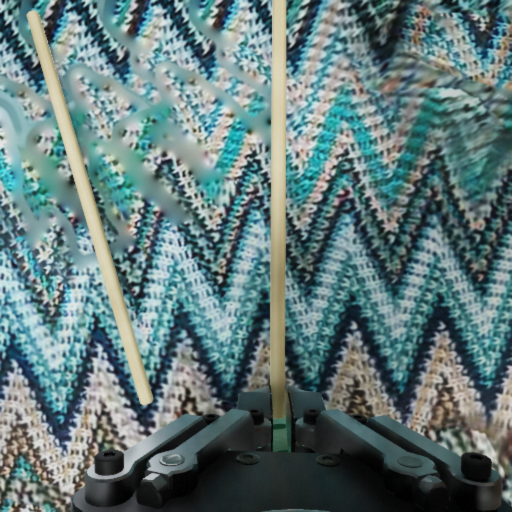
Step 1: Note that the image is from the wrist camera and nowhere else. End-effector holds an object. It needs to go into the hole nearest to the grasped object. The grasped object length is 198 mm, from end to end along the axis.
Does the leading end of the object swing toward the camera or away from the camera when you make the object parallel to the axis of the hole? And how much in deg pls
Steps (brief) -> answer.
If it were straight, the object would be seen about 73° from end-on
It's seen about 77° from end-on
Its rear end leans 77 - 73 = 4° away from the camera, so its leading end points toward the camera
So: Away, 4°
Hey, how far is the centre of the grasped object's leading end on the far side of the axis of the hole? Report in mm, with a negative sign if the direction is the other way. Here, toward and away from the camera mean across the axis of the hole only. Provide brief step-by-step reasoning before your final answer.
Leading end at (277,417), hole at (278,426)
Gap along the axis ≈ 4.7 mm
Pushed straight in, it lands at (278,429)
Its miss has a component of 2.5 px toward the camera
Scale that way ≈ 0.76 px/mm
Offset = 2.5 / 0.76 = 3.3 mm
So: -3.3
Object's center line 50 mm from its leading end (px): (277,297)
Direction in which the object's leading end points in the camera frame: [-0.01, 1.00, -0.06]
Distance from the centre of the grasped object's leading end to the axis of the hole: 3.2 mm
